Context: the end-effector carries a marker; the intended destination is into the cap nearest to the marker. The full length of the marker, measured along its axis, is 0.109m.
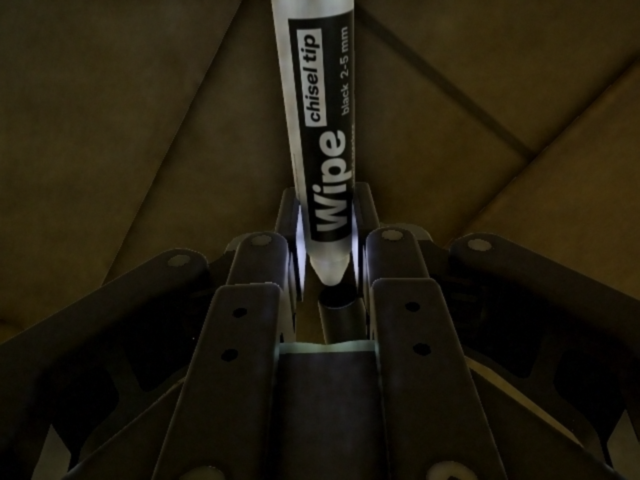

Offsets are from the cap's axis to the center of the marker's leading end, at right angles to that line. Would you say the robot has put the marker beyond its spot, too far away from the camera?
Yes
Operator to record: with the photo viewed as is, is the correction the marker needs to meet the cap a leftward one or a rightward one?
Rightward
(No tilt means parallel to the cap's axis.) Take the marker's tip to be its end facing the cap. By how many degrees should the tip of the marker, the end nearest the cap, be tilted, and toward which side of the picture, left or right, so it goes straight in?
7° to the right
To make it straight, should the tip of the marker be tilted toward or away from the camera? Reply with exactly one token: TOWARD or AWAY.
TOWARD
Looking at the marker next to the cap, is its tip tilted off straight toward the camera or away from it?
Its tip is tilted off away from the camera.
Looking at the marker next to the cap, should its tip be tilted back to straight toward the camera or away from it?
Its tip should be tilted back toward the camera.
